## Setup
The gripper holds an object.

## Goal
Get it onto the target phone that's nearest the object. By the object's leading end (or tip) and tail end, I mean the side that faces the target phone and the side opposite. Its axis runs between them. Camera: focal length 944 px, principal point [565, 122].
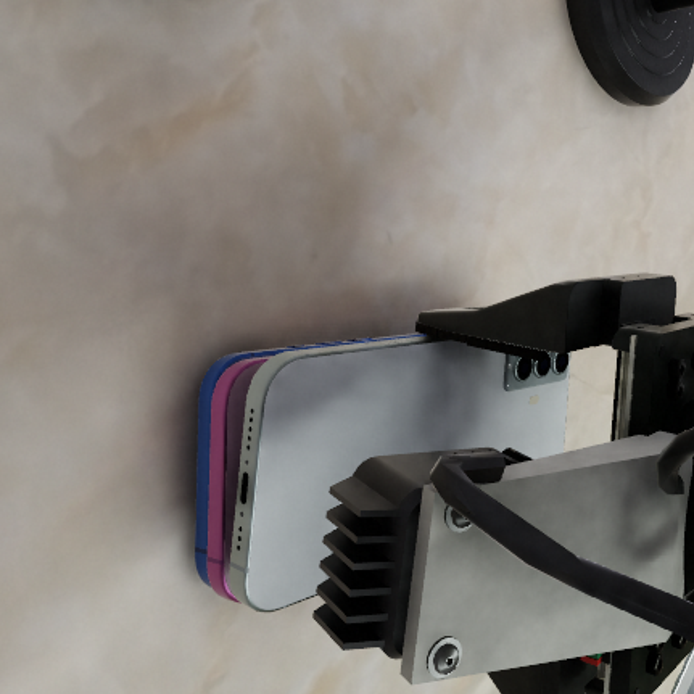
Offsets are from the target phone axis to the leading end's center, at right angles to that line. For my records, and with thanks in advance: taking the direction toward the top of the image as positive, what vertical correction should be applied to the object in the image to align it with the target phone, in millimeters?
-2.5 mm
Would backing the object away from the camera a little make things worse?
No
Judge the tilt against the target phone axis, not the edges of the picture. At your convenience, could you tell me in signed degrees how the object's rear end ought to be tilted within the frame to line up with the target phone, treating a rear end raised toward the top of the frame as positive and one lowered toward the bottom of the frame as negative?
+7°
